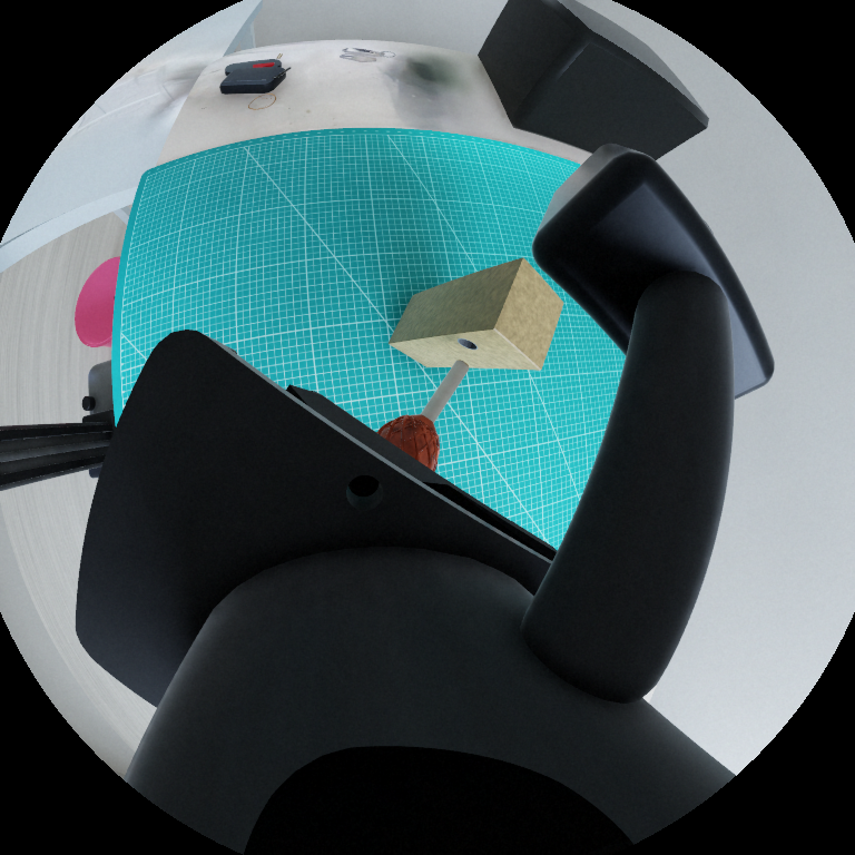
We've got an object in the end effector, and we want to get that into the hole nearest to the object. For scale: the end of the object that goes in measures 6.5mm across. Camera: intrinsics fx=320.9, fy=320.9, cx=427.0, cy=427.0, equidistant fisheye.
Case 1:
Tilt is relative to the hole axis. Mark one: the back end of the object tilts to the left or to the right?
left
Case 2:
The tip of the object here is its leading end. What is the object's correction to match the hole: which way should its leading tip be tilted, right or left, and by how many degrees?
Left, 9 degrees
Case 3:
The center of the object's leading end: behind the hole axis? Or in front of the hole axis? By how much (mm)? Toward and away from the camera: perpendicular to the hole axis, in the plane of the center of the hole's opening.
in front, 3 mm
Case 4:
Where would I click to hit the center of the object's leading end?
x=463, y=363
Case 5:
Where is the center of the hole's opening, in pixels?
x=467, y=344
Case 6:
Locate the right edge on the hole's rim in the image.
x=476, y=348
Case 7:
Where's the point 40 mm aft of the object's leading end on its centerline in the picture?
x=411, y=442
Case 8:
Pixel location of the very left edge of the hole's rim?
x=458, y=340
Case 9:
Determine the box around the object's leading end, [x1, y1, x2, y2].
[457, 358, 470, 368]
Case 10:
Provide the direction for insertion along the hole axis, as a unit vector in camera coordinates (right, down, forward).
[0.41, -0.91, 0.07]
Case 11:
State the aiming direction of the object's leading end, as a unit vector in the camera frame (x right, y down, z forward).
[0.55, -0.83, 0.10]
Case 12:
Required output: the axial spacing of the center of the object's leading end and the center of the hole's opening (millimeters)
10 mm
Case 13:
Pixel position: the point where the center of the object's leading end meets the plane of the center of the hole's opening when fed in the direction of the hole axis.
x=472, y=343
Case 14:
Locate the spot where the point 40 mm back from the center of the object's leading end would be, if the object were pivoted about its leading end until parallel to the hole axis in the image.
x=425, y=450
